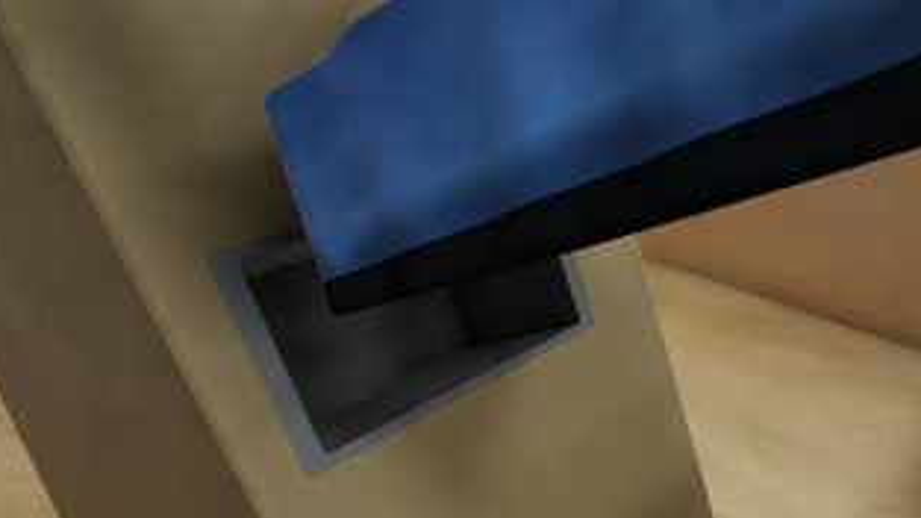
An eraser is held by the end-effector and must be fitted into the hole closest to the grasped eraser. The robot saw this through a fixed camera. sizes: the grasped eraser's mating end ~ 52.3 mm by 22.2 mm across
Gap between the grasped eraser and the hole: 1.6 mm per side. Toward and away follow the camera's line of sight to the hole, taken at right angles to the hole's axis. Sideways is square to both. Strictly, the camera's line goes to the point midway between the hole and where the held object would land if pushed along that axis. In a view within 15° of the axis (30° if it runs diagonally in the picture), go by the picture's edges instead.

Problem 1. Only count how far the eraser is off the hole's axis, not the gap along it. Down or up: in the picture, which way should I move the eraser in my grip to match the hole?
down

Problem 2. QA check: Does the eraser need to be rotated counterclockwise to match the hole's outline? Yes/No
Yes

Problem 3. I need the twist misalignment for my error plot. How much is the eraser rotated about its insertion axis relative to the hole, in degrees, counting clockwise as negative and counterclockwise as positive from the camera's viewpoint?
-5°
